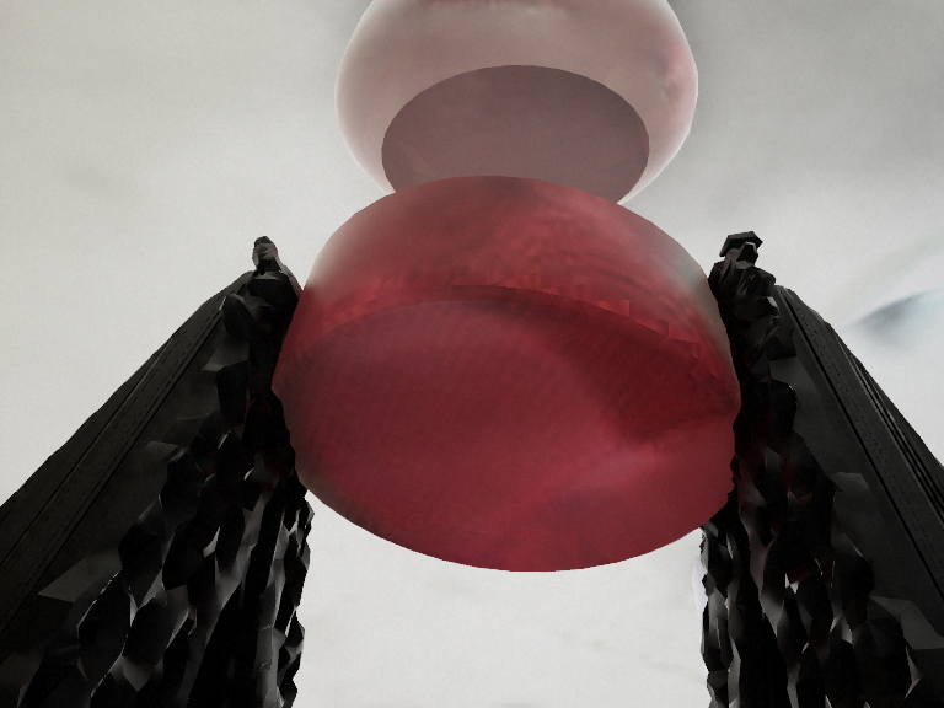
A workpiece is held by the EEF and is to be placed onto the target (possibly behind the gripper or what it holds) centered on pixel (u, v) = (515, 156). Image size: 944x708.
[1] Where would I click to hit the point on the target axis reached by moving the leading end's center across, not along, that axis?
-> (517, 327)
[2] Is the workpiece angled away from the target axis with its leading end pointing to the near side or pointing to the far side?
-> Far side
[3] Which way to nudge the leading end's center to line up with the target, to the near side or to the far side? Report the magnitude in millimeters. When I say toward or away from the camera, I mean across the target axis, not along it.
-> 0.5 mm to the near side
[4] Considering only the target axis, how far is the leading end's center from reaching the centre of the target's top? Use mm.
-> 26.7 mm
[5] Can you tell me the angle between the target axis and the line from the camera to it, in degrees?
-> 31
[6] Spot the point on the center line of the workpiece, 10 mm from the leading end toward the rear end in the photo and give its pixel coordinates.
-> (502, 419)
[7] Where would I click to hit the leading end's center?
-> (511, 332)
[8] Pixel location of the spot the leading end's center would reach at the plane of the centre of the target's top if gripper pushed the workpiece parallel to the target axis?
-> (510, 161)
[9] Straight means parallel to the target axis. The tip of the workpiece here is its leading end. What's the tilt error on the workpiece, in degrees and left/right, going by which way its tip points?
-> 4° right
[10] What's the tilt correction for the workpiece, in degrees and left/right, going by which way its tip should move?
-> 4° left
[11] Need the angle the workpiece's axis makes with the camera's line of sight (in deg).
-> 40
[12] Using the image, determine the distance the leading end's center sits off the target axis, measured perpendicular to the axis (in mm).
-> 0.7
